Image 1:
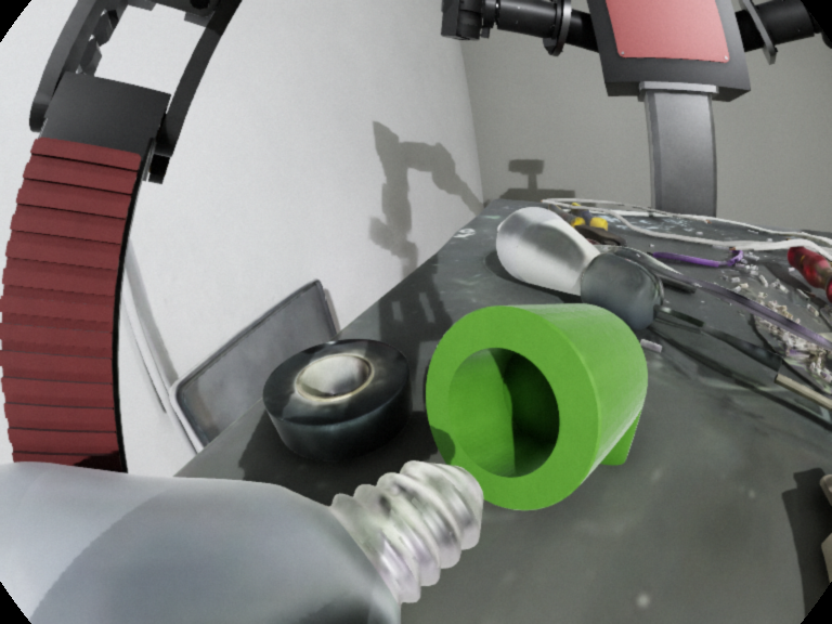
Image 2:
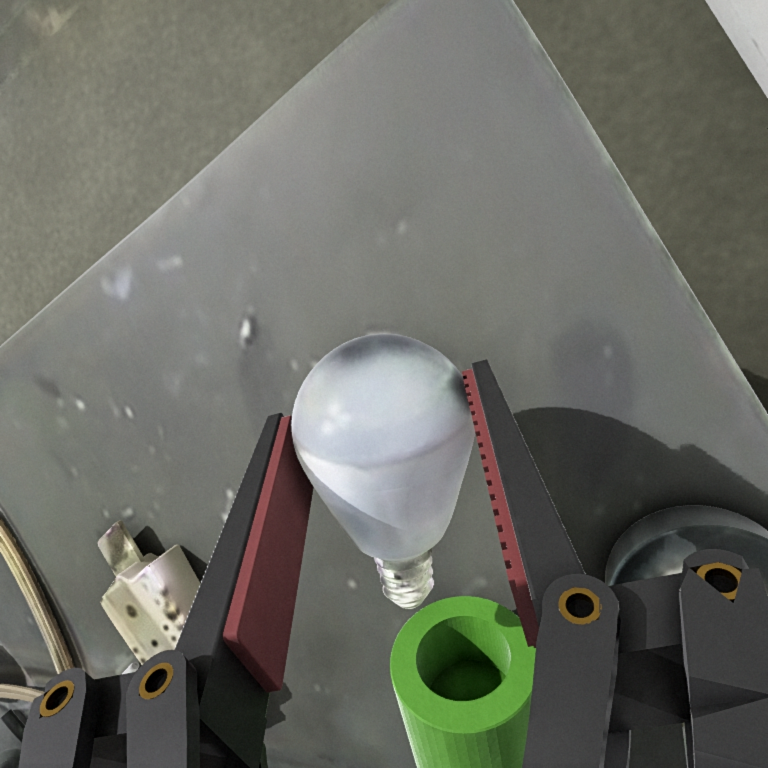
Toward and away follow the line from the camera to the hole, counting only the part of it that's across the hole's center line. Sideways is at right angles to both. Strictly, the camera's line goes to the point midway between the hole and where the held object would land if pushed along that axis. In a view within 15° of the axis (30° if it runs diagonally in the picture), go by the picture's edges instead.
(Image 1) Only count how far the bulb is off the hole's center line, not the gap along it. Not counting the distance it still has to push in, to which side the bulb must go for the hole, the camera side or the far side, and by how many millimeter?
To the far side, 9.5 mm.
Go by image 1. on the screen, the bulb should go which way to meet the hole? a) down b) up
b
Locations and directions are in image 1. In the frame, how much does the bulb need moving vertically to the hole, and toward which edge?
9.3 mm, toward the top edge
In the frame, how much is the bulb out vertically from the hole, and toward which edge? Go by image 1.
9.3 mm, toward the bottom edge
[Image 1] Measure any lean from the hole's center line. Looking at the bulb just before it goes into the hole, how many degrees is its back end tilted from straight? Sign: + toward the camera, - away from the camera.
-9°
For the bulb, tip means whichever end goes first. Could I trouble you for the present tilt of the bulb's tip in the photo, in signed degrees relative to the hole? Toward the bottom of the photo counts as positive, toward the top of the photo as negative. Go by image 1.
-9°
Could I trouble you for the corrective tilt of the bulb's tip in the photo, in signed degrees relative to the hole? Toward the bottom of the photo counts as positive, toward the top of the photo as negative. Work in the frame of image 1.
+9°
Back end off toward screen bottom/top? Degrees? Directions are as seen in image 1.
Toward screen bottom, 9°
